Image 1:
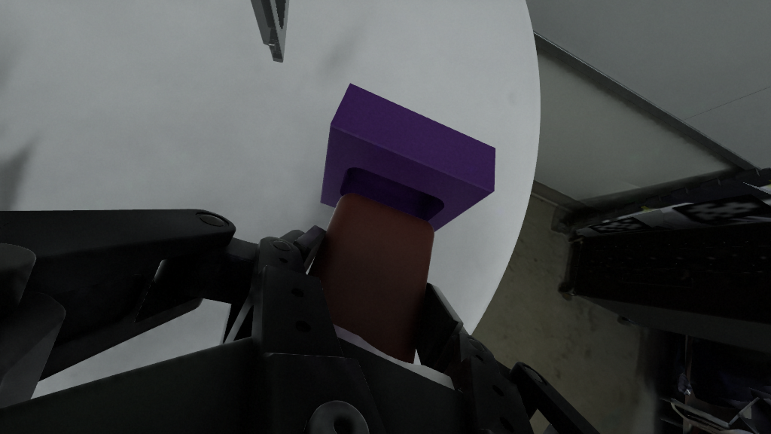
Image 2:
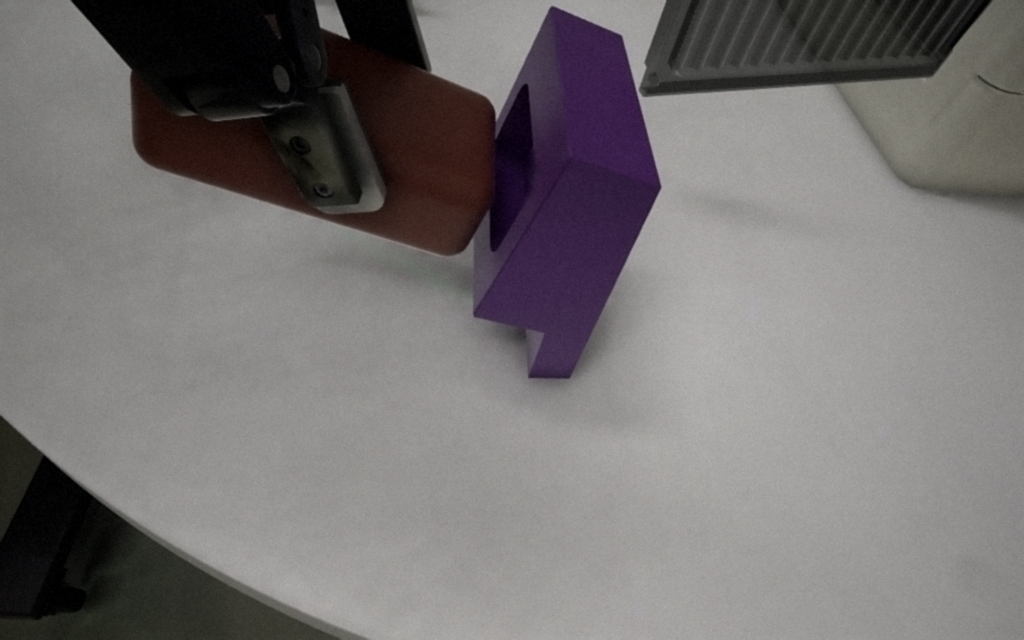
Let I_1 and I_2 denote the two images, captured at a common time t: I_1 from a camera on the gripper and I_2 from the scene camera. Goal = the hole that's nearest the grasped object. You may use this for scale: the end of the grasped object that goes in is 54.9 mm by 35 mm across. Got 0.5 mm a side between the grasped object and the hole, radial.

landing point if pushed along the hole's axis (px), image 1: (387, 206)

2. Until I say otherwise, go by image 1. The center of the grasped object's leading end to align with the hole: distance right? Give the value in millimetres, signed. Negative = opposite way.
+0.2

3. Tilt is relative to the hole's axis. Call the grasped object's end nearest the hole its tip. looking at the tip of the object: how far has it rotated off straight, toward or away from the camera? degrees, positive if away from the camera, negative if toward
+2.3°

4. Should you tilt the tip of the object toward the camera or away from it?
toward
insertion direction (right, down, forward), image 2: [0.92, 0.21, 0.33]
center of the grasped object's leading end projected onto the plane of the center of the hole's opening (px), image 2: (499, 186)
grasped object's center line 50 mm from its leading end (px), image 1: (359, 303)
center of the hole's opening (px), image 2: (509, 166)
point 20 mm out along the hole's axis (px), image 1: (381, 231)
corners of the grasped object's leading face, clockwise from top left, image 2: (499, 107), (498, 200), (463, 258), (469, 166)
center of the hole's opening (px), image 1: (389, 199)
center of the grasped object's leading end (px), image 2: (482, 181)
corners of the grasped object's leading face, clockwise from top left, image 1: (350, 188), (433, 221), (412, 238), (342, 211)
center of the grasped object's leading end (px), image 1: (385, 216)
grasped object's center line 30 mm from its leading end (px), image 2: (396, 150)

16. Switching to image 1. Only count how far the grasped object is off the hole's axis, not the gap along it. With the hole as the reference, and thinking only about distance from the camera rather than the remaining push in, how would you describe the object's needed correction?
Closer to the camera

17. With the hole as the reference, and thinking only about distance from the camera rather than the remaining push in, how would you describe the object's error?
Further from the camera than the target
